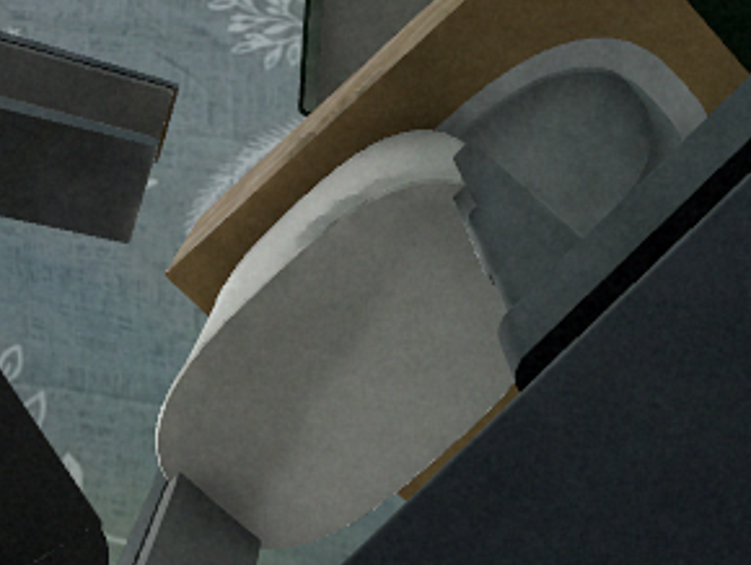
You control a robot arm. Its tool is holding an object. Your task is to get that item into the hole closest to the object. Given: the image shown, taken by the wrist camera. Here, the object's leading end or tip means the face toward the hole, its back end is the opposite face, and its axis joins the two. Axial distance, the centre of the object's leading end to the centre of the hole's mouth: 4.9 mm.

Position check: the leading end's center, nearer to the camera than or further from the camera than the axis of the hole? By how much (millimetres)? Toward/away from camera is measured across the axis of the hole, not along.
5 mm further
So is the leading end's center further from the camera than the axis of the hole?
yes
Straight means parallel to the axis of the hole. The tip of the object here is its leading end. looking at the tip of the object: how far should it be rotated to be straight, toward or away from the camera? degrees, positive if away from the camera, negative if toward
-5.7°
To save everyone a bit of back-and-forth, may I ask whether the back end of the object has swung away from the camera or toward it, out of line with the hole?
Toward
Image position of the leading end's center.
(358, 274)
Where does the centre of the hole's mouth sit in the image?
(513, 226)
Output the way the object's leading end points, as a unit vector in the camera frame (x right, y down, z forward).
[0.03, -0.15, 0.99]
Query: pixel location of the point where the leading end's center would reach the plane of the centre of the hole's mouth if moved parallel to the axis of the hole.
(359, 264)
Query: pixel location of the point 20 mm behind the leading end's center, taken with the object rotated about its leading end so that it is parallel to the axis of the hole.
(354, 323)
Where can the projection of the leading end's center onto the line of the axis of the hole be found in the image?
(516, 235)
